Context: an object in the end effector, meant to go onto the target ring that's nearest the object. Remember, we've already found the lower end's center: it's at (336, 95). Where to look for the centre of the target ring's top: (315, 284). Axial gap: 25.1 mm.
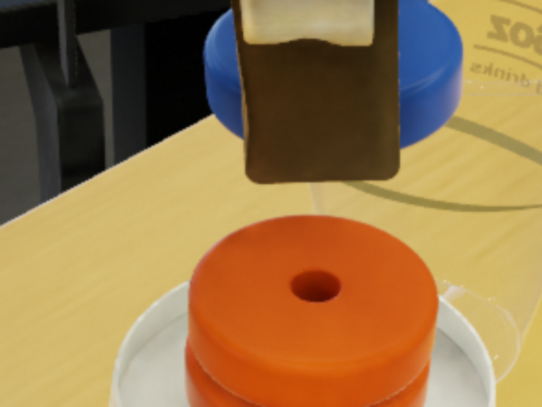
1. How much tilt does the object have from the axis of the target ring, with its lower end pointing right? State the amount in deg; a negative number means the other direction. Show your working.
Lower end at (336, 95)
10 mm back along its center line: (334, 36)
If it were straight, that would be at (340, 37)
The difference has a component of 5.7 px left
At about 6.96 px/mm, that's 5.7 / 6.96 = 0.8 mm
Its upper end leans asin(0.8 / 10) = 5° that way, so its lower end points right
Final answer: 5
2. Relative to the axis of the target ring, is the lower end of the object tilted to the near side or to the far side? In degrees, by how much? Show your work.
Lower end at (336, 95)
10 mm back along its center line: (334, 36)
If it were straight, that would be at (340, 37)
The difference has a component of 0.8 px to the far side
At about 3.56 px/mm, that's 0.8 / 3.56 = 0.2 mm
Its upper end leans asin(0.2 / 10) = 1° that way, so its lower end points to the near side
Final answer: near side, 1°
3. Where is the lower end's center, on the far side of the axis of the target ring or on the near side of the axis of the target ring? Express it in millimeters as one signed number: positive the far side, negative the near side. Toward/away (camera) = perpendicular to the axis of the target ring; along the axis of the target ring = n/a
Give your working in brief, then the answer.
Lower end at (336, 95), target ring at (315, 284)
Gap along the axis ≈ 25.1 mm
Pushed straight on, it lands at (326, 229)
Its miss has a component of 55.5 px to the far side
Scale that way ≈ 4.04 px/mm
Offset = 55.5 / 4.04 = 13.7 mm
Final answer: 13.7
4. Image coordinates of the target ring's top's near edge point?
(310, 367)
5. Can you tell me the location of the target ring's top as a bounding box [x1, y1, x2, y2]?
[190, 210, 437, 367]
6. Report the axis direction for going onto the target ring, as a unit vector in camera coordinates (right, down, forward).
[-0.13, 0.80, 0.59]
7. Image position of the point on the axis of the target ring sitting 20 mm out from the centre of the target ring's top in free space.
(322, 176)
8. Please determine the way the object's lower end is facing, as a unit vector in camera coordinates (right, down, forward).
[-0.05, 0.82, 0.58]
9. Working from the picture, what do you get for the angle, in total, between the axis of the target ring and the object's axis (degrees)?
5°
